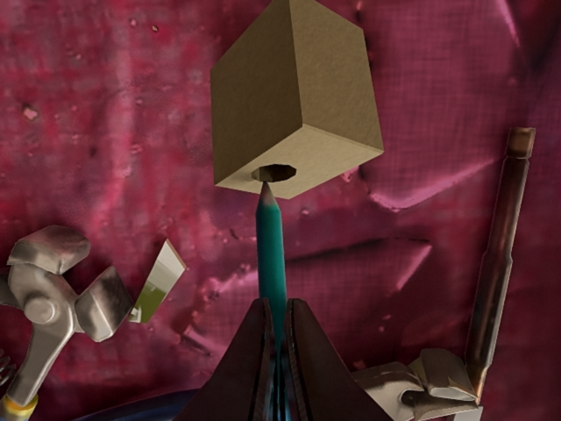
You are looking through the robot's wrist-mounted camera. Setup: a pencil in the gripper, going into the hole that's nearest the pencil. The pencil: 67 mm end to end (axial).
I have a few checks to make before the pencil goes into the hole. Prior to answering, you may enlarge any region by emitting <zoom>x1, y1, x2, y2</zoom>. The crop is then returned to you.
<zoom>180, 110, 350, 280</zoom>
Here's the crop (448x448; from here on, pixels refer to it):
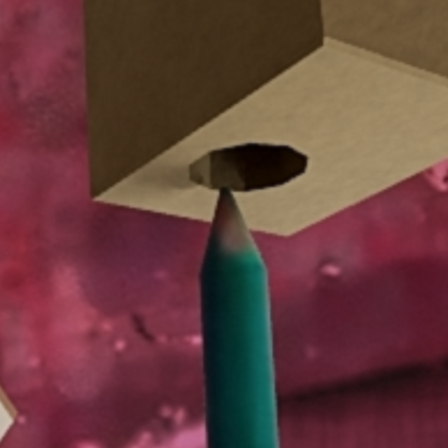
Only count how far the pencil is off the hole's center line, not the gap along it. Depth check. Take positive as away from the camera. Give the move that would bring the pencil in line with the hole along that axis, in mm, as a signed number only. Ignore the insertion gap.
-2.9
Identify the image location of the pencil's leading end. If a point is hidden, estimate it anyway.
(225, 188)
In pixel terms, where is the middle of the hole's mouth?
(248, 168)
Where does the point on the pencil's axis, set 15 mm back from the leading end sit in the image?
(232, 330)
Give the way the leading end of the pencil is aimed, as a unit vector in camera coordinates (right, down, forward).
[-0.06, -0.95, 0.31]
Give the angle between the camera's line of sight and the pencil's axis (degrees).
68
